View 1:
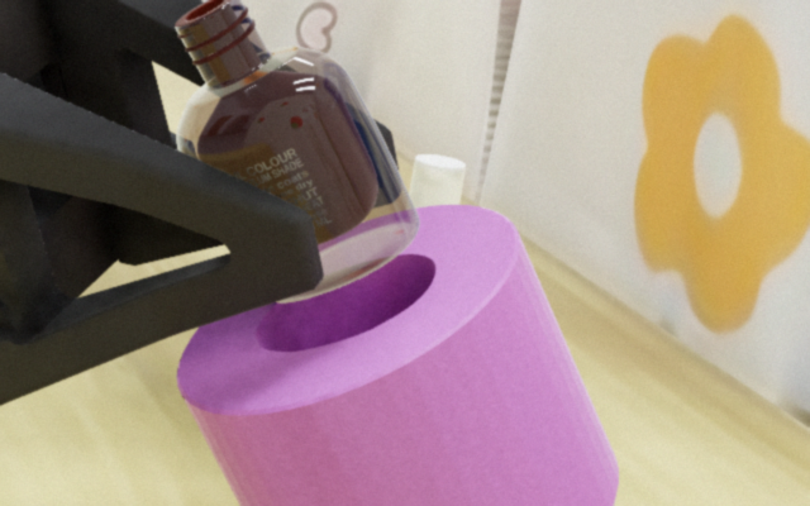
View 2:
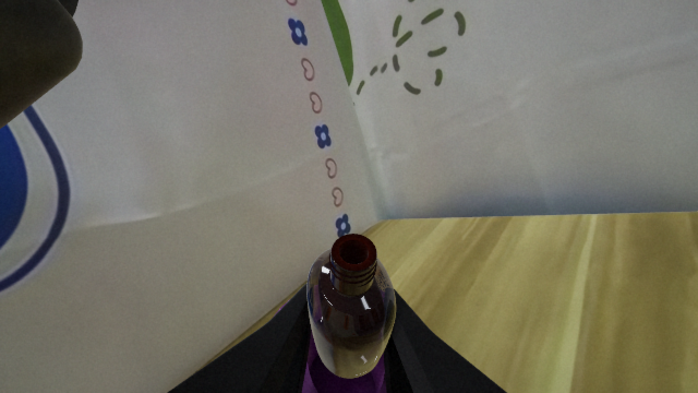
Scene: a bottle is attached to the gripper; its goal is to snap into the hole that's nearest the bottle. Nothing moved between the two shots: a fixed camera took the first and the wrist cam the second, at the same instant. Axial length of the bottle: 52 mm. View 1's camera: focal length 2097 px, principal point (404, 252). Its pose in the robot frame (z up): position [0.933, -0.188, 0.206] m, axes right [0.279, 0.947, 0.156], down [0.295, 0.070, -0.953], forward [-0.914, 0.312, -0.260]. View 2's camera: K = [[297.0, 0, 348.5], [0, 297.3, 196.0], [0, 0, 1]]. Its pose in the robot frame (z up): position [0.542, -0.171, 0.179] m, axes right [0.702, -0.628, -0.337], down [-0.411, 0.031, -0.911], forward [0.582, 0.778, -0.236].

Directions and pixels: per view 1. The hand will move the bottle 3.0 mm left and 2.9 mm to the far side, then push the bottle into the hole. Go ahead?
No. Swing the bottle's rear end 3.1° right and 4.1° to the near side, pivoting on its leading end. Then make that move, and push it straight in.
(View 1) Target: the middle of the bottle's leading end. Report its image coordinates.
(344, 262)
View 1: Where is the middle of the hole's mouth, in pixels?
(344, 301)
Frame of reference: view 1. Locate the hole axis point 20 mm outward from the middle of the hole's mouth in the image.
(300, 209)
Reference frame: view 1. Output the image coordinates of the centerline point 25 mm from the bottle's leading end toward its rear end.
(279, 143)
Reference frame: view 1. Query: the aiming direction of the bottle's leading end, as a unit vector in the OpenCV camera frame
[0.45, 0.83, 0.32]
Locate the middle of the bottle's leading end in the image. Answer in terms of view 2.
(347, 332)
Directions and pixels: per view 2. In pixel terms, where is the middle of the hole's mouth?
(345, 354)
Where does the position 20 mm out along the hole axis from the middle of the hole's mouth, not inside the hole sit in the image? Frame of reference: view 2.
(347, 328)
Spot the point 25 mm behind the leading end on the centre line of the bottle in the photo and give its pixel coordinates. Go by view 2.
(349, 301)
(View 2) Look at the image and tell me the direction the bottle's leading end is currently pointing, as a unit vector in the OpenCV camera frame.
[-0.04, 0.72, 0.69]
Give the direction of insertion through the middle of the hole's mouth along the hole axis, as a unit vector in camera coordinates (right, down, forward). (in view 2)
[-0.06, 0.78, 0.62]
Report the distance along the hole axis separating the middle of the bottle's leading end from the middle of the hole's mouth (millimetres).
8.3
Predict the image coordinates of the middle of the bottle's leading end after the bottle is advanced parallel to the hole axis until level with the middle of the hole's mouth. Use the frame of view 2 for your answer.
(345, 343)
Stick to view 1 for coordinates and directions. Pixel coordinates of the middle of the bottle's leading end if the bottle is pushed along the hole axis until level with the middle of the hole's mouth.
(362, 300)
